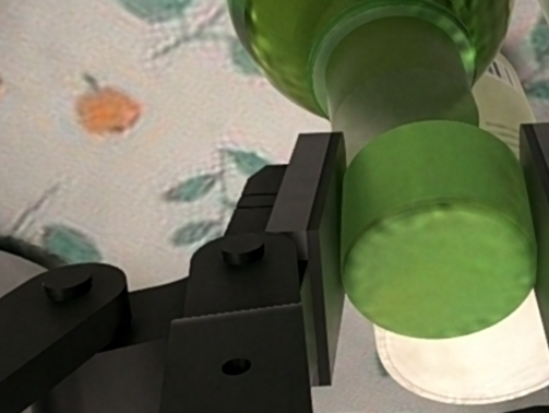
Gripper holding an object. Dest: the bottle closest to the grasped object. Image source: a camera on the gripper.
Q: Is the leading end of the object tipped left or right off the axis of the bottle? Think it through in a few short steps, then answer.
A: Leading end at (433, 192)
10 mm back along its center line: (437, 237)
If it were straight, that would be at (444, 236)
The difference has a component of 6.5 px left
At about 6.68 px/mm, that's 6.5 / 6.68 = 1.0 mm
Its back end leans asin(1.0 / 10) = 6° that way, so its leading end points right
Answer: Right
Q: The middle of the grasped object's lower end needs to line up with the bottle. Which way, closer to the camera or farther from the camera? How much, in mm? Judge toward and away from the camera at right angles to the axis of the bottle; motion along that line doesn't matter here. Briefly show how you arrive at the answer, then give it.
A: Leading end at (433, 192), bottle at (406, 129)
Gap along the axis ≈ 19.1 mm
Pushed straight on, it lands at (416, 119)
Its miss has a component of 7.1 px closer to the camera
Scale that way ≈ 4.53 px/mm
Offset = 7.1 / 4.53 = 1.6 mm
Answer: Farther, 1.6 mm
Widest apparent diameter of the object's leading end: 185 px
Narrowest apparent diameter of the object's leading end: 138 px
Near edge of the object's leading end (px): (417, 120)
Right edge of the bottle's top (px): (479, 112)
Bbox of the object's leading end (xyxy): [340, 119, 524, 258]
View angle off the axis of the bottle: 38 degrees
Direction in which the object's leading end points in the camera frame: [-0.07, -0.55, 0.83]
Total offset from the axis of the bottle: 2.6 mm
